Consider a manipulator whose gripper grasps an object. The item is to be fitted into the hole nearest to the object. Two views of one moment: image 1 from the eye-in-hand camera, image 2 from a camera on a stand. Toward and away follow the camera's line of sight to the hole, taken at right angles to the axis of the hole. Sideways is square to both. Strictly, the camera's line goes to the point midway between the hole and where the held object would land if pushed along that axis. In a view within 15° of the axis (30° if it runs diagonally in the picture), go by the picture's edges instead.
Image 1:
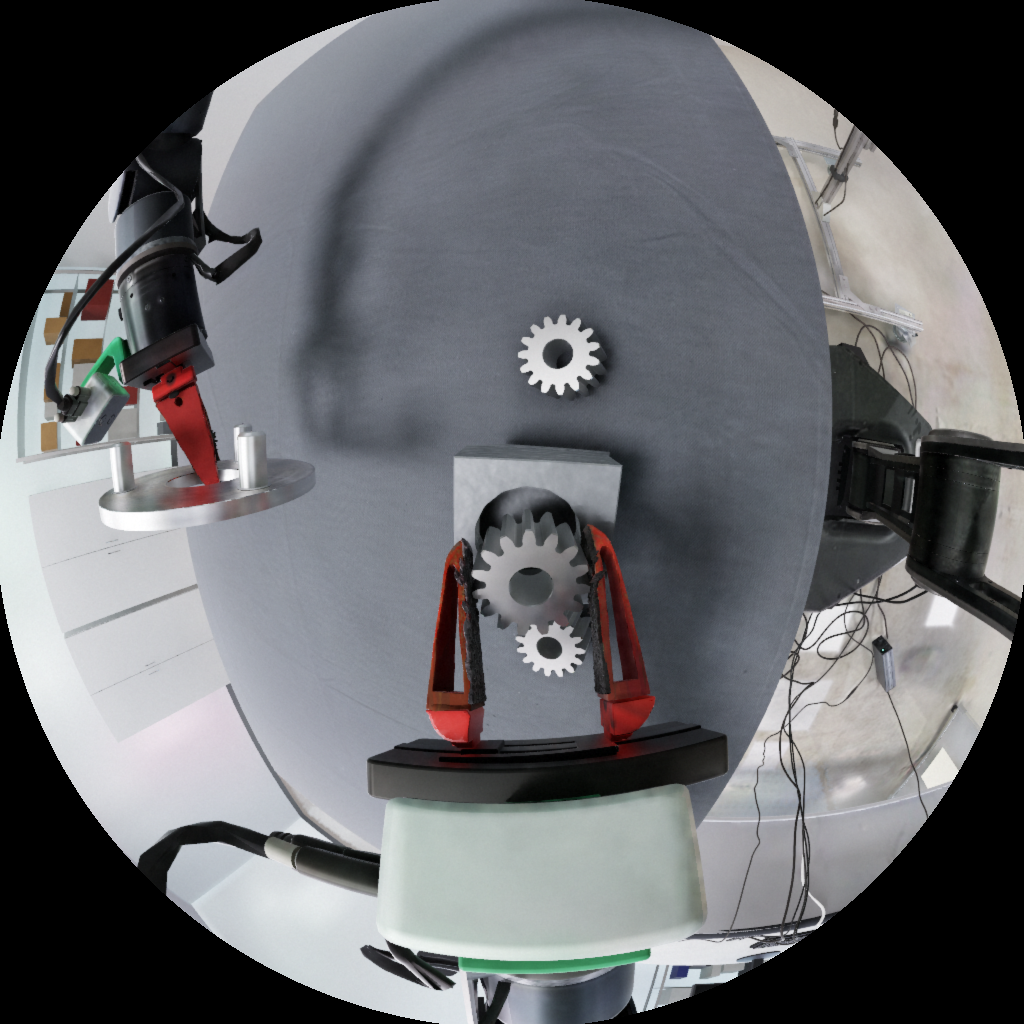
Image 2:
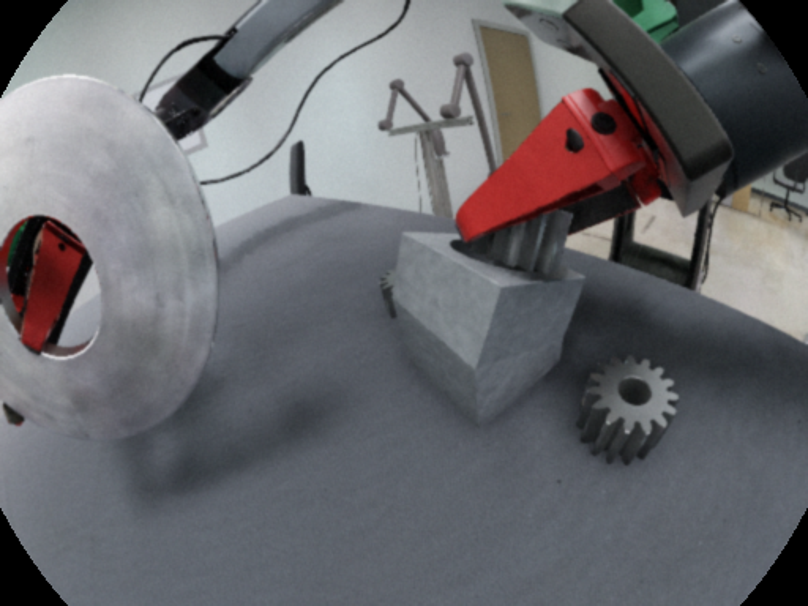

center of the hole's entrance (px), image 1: [527, 538]
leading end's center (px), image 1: [529, 558]
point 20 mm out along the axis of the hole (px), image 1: [528, 559]
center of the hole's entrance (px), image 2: [496, 253]
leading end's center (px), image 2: [511, 256]
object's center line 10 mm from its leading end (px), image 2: [517, 234]
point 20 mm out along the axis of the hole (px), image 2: [506, 210]
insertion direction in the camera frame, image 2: [-0.15, 0.89, 0.43]
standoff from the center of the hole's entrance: 1.7 mm
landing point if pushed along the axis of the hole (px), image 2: [510, 259]
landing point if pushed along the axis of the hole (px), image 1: [529, 556]
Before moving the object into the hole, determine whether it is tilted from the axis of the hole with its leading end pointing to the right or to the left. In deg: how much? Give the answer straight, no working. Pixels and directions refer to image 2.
1° right
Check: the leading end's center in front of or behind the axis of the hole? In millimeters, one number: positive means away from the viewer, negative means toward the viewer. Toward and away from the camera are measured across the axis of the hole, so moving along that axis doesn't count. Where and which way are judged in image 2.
-4.0
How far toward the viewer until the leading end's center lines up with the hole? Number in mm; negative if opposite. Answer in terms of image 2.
-4.0
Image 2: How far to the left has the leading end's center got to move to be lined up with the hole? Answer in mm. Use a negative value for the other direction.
7.0
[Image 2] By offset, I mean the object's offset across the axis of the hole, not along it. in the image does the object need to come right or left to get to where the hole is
left
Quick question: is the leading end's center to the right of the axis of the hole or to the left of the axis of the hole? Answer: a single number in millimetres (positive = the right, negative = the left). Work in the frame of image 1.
0.5
